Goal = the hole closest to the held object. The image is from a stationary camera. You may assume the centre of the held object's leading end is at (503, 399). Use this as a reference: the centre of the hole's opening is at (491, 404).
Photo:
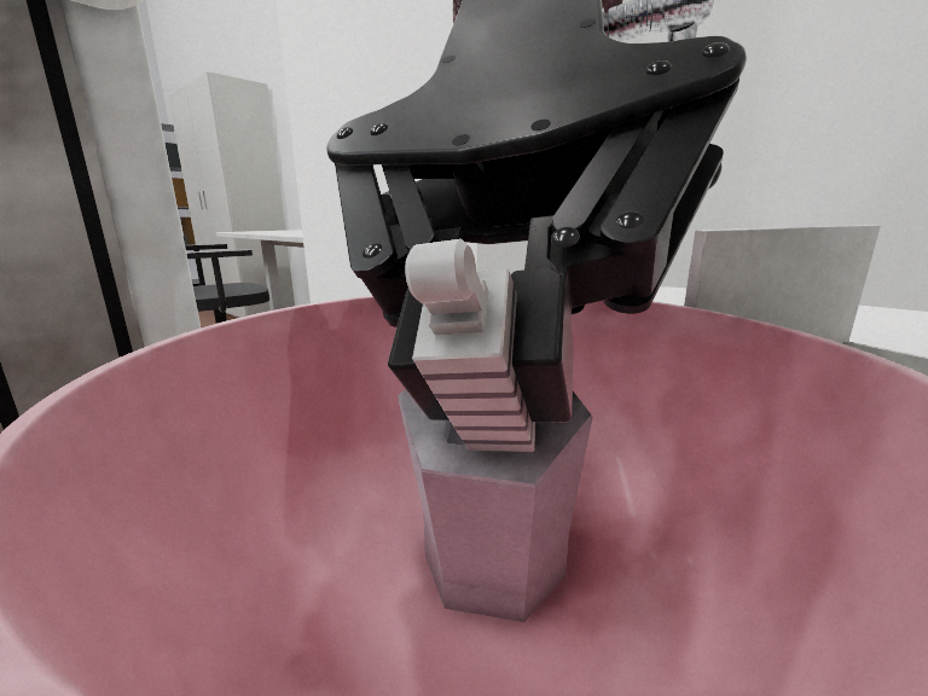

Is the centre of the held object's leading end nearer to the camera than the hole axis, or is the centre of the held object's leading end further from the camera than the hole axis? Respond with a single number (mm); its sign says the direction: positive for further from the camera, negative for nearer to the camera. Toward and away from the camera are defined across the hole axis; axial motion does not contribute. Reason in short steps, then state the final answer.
Leading end at (503, 399), hole at (491, 404)
Gap along the axis ≈ 4.9 mm
Pushed straight in, it lands at (503, 416)
Its miss has a component of 12.6 px nearer to the camera
Scale that way ≈ 3.82 px/mm
Offset = 12.6 / 3.82 = 3.3 mm
Final answer: -3.3
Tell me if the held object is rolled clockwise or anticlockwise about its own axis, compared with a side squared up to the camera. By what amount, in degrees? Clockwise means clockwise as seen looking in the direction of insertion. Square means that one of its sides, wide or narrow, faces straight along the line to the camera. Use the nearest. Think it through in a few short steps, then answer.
Across its leading end, its midline runs from (472, 399) to (536, 398)
Square to the camera, that would run from (474, 413) to (532, 385)
So it's rolled about 27° clockwise
Final answer: Clockwise, 27 degrees
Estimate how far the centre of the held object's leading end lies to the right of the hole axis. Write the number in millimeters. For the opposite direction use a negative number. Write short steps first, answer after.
Leading end at (503, 399), hole at (491, 404)
Gap along the axis ≈ 4.9 mm
Pushed straight in, it lands at (503, 416)
Its miss has a component of 12.5 px to the right
Scale that way ≈ 5.09 px/mm
Offset = 12.5 / 5.09 = 2.5 mm
Final answer: 2.5
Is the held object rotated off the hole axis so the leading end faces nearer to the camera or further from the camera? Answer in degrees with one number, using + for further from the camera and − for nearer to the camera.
18
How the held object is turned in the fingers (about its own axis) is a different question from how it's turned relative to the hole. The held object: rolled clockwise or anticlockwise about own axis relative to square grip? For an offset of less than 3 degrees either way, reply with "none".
none
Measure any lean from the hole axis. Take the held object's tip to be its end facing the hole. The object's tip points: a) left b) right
b
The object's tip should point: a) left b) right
a
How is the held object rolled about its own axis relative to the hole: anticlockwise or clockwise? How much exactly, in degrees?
Anticlockwise, 1 degree
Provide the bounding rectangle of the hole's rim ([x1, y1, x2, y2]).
[446, 365, 529, 452]
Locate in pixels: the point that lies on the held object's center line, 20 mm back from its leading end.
(476, 343)
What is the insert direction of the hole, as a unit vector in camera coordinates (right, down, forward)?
[0.06, 0.77, 0.64]
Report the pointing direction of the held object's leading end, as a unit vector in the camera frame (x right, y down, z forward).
[0.28, 0.51, 0.81]
